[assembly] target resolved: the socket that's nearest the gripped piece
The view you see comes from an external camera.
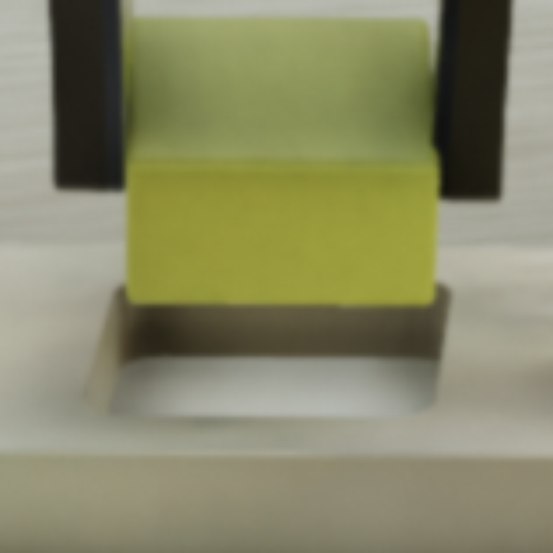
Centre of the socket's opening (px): (270, 344)
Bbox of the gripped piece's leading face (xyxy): [125, 152, 434, 310]
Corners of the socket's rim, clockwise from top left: (118, 275), (454, 278), (432, 417), (77, 414)
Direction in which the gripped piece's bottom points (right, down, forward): [-0.03, 0.83, 0.55]
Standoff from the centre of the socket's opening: 13.7 mm
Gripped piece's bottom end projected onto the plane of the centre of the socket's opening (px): (282, 353)
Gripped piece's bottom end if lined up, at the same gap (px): (266, 221)
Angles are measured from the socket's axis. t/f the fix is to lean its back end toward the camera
false
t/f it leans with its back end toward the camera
true
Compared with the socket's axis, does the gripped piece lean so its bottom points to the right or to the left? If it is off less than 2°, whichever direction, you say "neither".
Left
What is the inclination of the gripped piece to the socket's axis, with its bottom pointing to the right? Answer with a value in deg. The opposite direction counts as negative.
-3
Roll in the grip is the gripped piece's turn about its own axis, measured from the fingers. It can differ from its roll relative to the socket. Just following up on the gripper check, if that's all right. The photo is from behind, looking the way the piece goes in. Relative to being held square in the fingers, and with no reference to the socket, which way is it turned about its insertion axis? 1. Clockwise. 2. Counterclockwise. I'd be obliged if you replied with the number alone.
2
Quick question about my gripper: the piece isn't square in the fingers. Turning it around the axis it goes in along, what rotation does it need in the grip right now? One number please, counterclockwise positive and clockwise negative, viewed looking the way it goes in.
-2°
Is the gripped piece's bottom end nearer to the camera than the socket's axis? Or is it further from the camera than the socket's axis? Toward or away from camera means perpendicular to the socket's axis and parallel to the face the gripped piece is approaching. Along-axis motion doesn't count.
Nearer
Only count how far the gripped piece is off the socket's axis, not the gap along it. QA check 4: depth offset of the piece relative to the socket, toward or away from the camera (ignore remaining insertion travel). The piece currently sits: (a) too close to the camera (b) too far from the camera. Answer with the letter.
a
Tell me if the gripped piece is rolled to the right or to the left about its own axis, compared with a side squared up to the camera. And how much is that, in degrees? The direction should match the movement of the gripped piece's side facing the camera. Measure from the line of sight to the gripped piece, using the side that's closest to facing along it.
Right, 1°
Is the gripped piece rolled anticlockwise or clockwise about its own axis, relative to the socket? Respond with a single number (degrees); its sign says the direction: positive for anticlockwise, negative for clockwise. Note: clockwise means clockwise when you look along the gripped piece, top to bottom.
6
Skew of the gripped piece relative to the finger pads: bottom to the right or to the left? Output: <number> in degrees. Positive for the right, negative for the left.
0
